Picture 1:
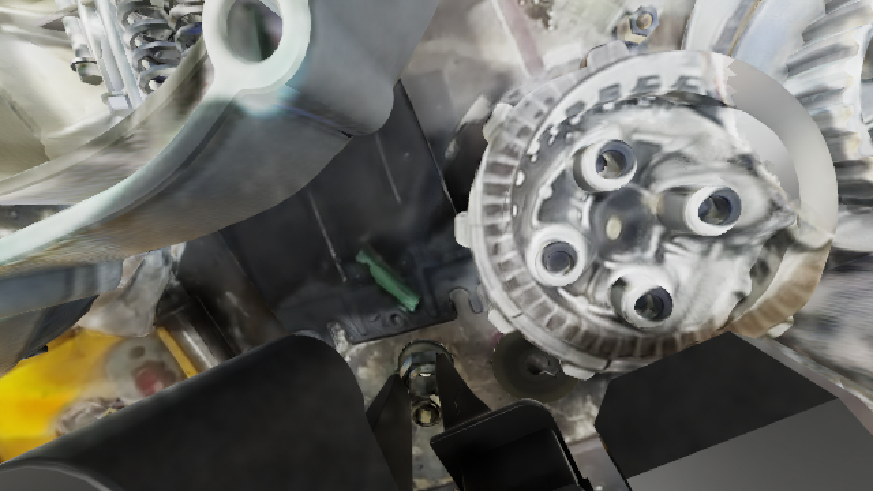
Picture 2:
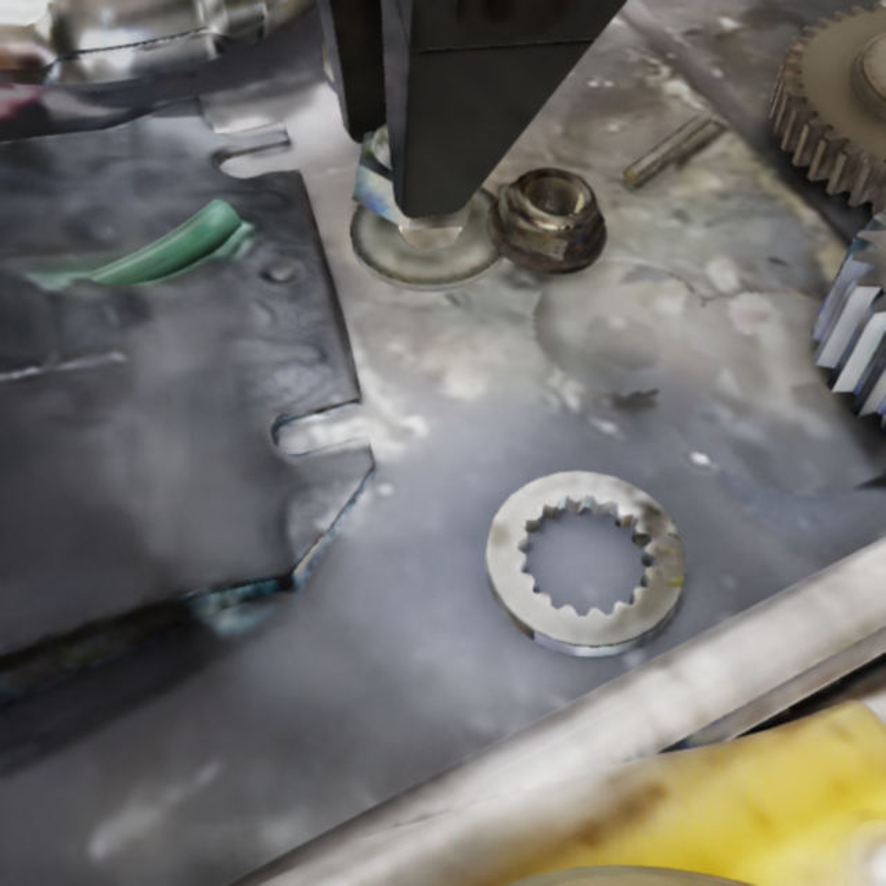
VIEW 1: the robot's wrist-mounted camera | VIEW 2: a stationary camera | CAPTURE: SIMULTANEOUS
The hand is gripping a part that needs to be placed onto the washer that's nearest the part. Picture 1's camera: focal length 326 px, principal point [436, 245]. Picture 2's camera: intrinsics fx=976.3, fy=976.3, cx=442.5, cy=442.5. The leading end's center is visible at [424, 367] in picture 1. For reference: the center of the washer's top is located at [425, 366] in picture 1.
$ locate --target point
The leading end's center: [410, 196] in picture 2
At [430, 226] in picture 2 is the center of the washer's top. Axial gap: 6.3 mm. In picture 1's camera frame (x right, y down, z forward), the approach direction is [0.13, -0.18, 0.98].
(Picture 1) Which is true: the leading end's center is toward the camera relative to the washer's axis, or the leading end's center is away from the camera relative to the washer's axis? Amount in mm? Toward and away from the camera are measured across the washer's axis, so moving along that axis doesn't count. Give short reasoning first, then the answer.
Picture 1: leading end at [424, 367], washer at [425, 366]
Picture 2: leading end at [410, 196], washer at [430, 226]
Let g be the gap along the axis, d the offset away from picture 1's camera, and s the offset to the right in picture 1
s ≈ -0.6 mm
In picture 1 it looks 0.5 mm out along the axis: 0.53 g + 0.85 d = 0.5
In picture 2 it looks 5.1 mm out along the axis: 0.74 g - 0.23 d + 0.63 s = 5.1
Solving: g = 6.4 mm, d = -3.4 mm
Answer: toward, 3.4 mm
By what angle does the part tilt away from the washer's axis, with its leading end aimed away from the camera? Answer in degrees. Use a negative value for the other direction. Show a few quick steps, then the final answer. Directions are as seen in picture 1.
Leading end at [424, 367]
10 mm back along its center line: [425, 383]
If it were straight, that would be at [420, 379]
The difference has a component of 3.5 px away from the camera
At about 1.95 px/mm, that's 3.5 / 1.95 = 1.8 mm
Its tail end leans asin(1.8 / 10) = 10° that way, so its leading end points toward the camera
Answer: -10
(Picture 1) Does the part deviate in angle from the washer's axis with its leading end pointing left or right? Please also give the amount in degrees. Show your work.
Leading end at [424, 367]
10 mm back along its center line: [425, 383]
If it were straight, that would be at [420, 379]
The difference has a component of 6.1 px right
At about 2.19 px/mm, that's 6.1 / 2.19 = 2.8 mm
Its tail end leans asin(2.8 / 10) = 16° that way, so its leading end points left
Answer: left, 16 deg
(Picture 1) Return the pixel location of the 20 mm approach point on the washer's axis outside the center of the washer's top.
[418, 391]
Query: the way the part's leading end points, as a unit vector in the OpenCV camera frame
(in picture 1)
[-0.10, -0.42, 0.90]
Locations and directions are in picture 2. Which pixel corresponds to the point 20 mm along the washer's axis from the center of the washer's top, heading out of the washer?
[428, 133]
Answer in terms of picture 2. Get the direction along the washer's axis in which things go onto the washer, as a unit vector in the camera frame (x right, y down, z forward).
[0.01, 0.58, 0.81]
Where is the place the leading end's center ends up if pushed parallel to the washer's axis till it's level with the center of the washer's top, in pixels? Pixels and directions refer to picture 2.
[411, 224]
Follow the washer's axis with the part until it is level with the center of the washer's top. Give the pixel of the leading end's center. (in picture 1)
[426, 360]
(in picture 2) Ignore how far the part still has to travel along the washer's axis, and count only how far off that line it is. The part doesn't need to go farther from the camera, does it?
No, it doesn't.
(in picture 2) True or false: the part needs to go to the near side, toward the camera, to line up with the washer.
True
